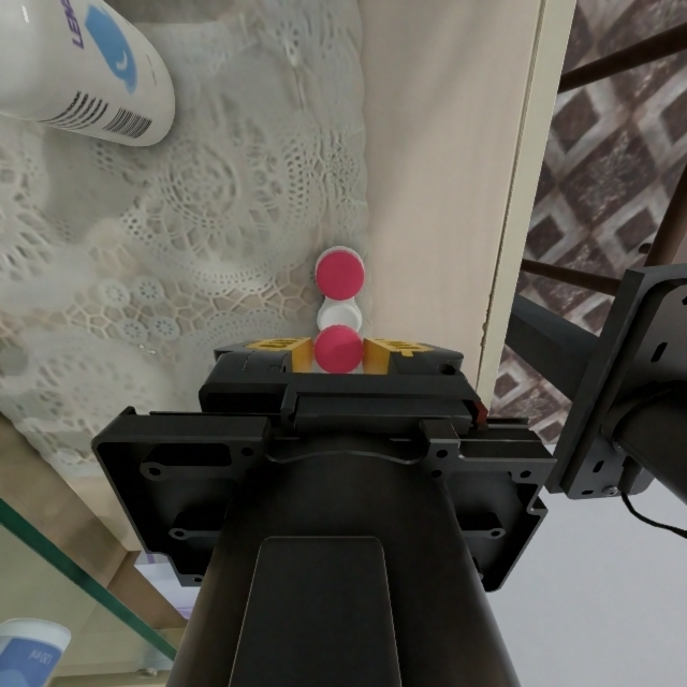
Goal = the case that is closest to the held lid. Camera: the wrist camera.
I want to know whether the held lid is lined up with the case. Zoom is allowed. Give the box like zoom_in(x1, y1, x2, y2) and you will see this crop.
zoom_in(290, 280, 400, 390)
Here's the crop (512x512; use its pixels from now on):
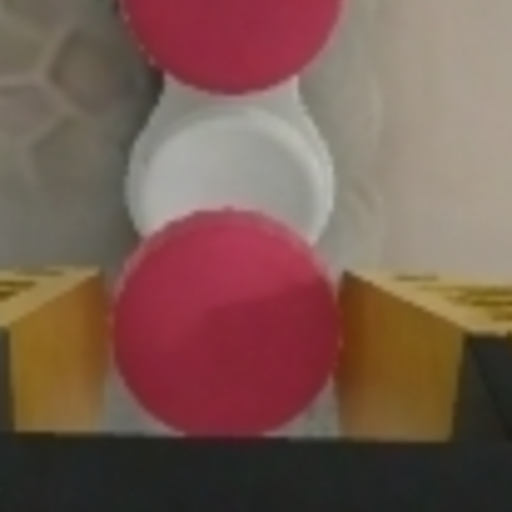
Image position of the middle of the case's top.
(230, 206)
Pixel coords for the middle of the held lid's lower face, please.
(225, 316)
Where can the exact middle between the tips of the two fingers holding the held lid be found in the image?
(225, 325)
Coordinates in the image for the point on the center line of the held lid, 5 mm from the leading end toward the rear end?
(225, 330)
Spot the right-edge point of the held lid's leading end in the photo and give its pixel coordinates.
(337, 314)
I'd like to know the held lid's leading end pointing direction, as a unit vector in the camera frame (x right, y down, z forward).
[-0.03, -0.35, 0.94]
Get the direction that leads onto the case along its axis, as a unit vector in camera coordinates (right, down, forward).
[-0.02, -0.48, 0.88]
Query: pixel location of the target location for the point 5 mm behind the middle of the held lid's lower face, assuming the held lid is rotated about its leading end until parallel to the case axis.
(225, 336)
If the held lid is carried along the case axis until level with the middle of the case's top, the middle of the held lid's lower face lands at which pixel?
(224, 238)
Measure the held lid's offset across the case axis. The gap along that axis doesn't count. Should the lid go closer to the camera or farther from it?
Closer
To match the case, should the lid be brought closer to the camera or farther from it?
Closer
